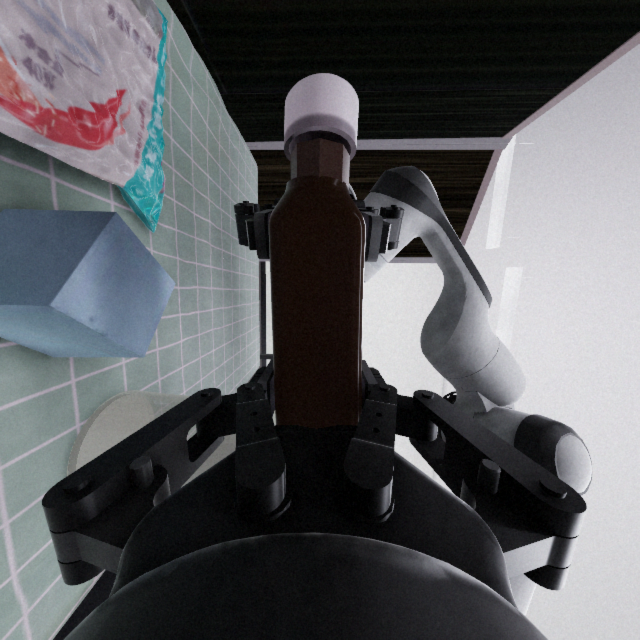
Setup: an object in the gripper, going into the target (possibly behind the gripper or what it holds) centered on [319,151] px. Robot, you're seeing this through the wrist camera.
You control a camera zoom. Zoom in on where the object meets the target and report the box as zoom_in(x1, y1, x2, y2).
zoom_in(140, 40, 470, 370)
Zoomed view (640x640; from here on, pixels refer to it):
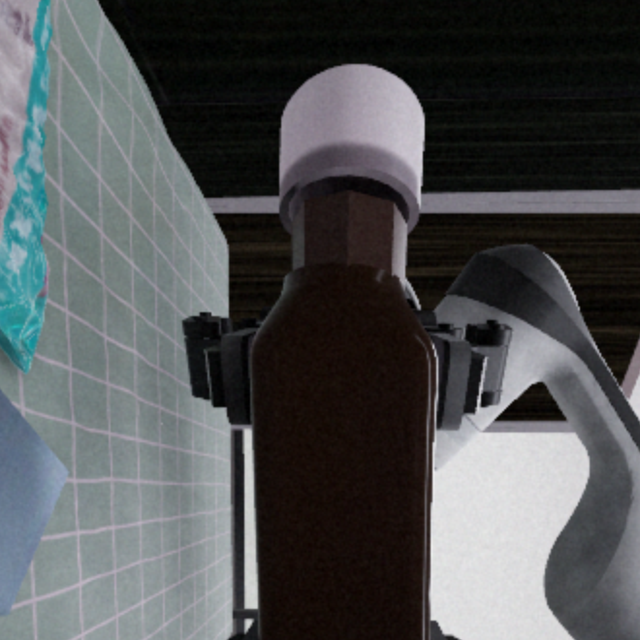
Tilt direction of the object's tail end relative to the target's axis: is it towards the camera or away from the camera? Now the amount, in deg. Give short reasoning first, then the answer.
If it were straight, the object would be seen about 63° from end-on
It's seen about 65° from end-on
Its tail end leans 65 - 63 = 2° away from the camera, so its leading end points towards the camera
Final answer: away, 2°
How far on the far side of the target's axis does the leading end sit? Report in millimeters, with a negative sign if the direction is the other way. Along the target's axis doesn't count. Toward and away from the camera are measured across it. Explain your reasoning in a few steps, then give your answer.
Leading end at (349, 223), target at (348, 215)
Gap along the axis ≈ 2.1 mm
Pushed straight in, it lands at (349, 215)
Its miss has a component of 0.5 px towards the camera
Scale that way ≈ 2.2 px/mm
Offset = 0.5 / 2.2 = 0.2 mm
Final answer: -0.2
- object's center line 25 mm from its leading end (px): (348, 324)
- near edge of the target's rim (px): (349, 174)
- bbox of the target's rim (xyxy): [288, 175, 409, 246]
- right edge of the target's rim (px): (409, 217)
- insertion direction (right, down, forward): [0.02, -0.99, -0.15]
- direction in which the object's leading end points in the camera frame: [0.01, -0.98, -0.19]
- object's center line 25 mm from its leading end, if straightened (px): (347, 323)
